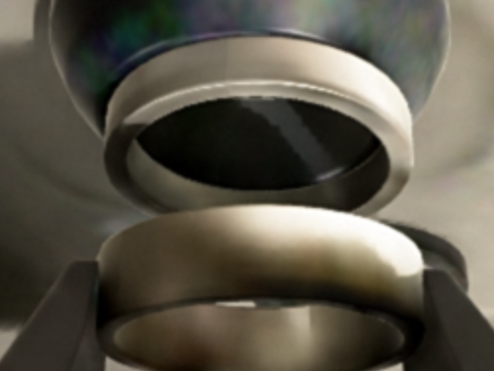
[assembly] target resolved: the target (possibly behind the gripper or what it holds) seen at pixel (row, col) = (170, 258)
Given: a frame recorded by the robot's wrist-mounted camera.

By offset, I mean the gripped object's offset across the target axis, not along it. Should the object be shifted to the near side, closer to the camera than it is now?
No
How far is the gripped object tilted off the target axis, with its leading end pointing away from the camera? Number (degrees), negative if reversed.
-7
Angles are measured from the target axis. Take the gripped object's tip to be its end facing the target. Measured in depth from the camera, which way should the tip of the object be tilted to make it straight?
Away from the camera
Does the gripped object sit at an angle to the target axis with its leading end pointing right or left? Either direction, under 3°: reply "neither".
neither
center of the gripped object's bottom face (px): (259, 263)
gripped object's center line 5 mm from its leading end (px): (259, 309)
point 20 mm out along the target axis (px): (255, 334)
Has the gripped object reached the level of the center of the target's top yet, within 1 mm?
no
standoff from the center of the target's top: 1.32 cm
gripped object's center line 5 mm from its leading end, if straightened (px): (259, 307)
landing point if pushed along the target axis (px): (261, 158)
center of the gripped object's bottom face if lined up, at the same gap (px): (256, 275)
